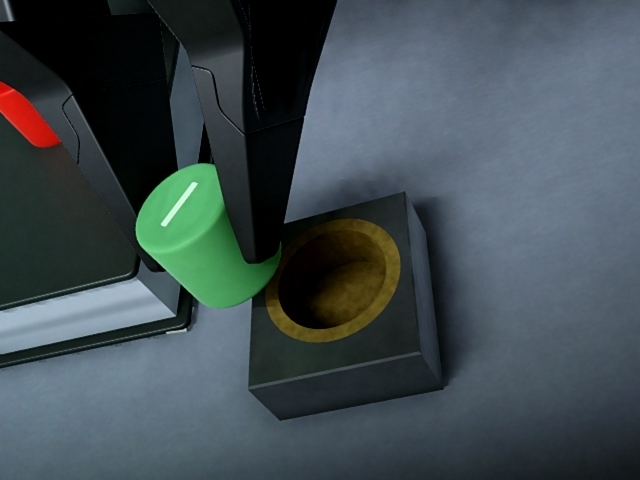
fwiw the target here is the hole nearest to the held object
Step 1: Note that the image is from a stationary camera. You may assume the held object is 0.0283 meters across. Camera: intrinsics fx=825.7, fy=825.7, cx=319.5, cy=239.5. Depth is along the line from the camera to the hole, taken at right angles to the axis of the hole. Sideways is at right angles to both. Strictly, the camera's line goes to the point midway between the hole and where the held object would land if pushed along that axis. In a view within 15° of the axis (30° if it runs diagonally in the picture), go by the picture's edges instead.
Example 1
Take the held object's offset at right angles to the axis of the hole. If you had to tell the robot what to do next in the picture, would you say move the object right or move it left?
I'd say move it right.
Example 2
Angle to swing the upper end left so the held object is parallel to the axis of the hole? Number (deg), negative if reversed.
-3
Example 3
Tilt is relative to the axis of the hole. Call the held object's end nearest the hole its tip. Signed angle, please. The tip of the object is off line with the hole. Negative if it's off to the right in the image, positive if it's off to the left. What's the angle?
-3°
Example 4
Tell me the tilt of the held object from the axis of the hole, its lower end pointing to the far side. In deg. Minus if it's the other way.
-5
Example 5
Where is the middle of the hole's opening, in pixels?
(331, 277)
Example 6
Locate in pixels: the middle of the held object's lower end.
(238, 266)
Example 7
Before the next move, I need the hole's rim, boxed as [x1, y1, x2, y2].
[278, 230, 385, 329]
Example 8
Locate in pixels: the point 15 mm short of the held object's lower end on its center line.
(208, 234)
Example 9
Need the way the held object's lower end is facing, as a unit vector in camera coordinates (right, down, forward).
[0.46, 0.57, 0.68]
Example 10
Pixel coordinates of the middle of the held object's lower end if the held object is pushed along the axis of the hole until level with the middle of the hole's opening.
(261, 294)
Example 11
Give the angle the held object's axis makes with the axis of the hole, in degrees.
6
